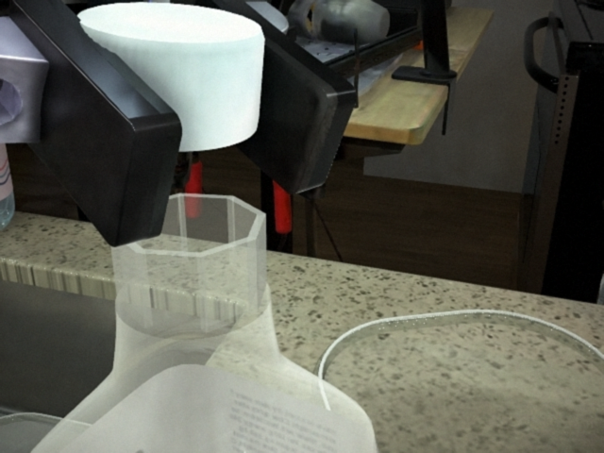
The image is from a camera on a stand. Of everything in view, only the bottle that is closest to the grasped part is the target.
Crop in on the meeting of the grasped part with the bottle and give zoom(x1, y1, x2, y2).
zoom(20, 0, 350, 330)
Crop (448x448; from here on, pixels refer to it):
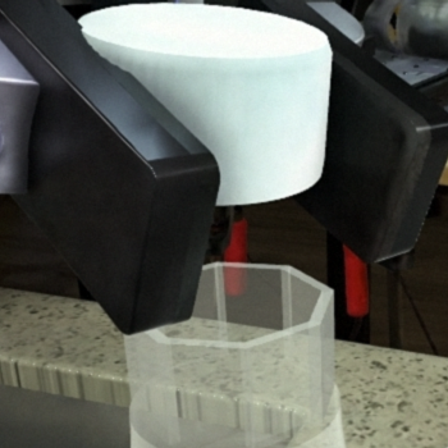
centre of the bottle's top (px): [230, 301]
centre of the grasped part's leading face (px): [204, 161]
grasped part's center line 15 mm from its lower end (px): [205, 41]
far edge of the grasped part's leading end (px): [202, 126]
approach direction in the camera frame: [-0.01, 0.90, 0.43]
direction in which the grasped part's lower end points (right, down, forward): [-0.10, 0.88, 0.46]
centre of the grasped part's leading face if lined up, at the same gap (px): [223, 199]
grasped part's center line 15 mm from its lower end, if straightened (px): [195, 40]
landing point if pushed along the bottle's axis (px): [210, 254]
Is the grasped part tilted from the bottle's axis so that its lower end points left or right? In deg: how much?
left, 4.5°
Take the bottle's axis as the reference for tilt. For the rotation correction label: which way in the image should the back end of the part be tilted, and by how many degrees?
Left, 4.5°
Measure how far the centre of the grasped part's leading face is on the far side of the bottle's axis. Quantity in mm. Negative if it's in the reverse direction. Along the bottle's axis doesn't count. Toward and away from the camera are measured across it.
15.3
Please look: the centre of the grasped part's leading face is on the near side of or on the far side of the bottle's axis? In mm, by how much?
far side, 15.3 mm
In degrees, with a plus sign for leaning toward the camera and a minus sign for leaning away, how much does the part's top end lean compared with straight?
+3.0°
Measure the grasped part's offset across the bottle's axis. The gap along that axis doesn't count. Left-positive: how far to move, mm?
-2.0 mm
